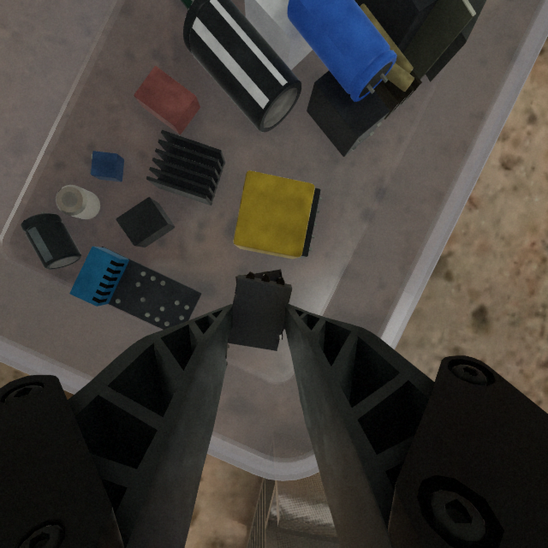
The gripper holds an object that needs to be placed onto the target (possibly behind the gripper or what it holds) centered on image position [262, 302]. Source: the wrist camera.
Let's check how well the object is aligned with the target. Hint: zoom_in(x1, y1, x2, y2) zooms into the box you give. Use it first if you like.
zoom_in(210, 260, 340, 390)
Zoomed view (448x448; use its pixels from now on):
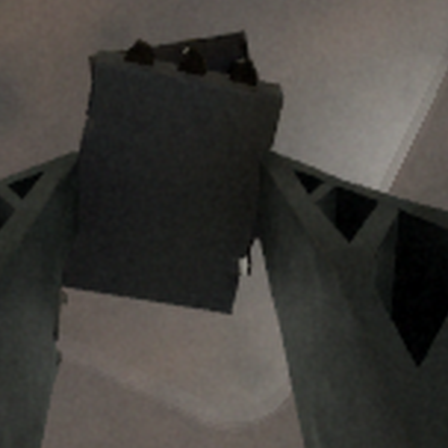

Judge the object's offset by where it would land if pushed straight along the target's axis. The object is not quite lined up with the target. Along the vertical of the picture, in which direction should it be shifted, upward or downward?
Upward

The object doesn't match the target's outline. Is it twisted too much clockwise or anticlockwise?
clockwise

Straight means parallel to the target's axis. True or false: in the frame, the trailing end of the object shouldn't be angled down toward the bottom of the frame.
True

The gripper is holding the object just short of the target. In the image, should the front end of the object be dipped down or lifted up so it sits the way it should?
down

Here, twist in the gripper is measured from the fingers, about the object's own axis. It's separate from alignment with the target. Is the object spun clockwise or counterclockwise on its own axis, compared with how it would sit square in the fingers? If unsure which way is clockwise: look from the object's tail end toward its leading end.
clockwise

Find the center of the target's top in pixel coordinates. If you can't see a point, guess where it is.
(183, 146)

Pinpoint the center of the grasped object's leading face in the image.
(166, 175)

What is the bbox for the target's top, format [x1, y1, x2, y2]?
[86, 30, 278, 263]

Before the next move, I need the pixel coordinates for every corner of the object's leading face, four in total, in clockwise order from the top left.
(99, 48), (279, 83), (228, 291), (58, 263)

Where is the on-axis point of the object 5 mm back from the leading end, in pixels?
(166, 195)

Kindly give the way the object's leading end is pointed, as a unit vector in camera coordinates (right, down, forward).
[-0.05, -0.28, 0.96]

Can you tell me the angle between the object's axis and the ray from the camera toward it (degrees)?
24°

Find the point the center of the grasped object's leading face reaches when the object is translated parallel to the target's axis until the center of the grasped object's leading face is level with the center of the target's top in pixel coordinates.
(168, 159)

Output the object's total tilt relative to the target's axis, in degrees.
15°
